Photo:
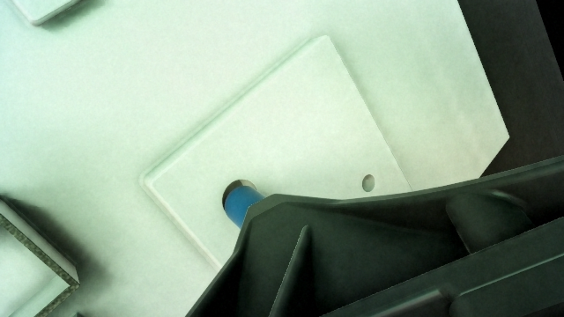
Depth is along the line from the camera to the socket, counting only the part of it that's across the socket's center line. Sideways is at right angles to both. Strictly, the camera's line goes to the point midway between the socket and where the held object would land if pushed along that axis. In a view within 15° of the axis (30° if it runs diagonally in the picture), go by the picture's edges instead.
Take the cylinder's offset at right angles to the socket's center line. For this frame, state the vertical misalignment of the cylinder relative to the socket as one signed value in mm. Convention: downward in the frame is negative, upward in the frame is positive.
-1.6 mm

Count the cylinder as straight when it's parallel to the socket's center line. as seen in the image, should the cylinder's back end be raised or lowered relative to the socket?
it should be raised.

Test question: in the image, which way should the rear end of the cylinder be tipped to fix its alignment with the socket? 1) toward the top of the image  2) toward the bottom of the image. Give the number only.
1
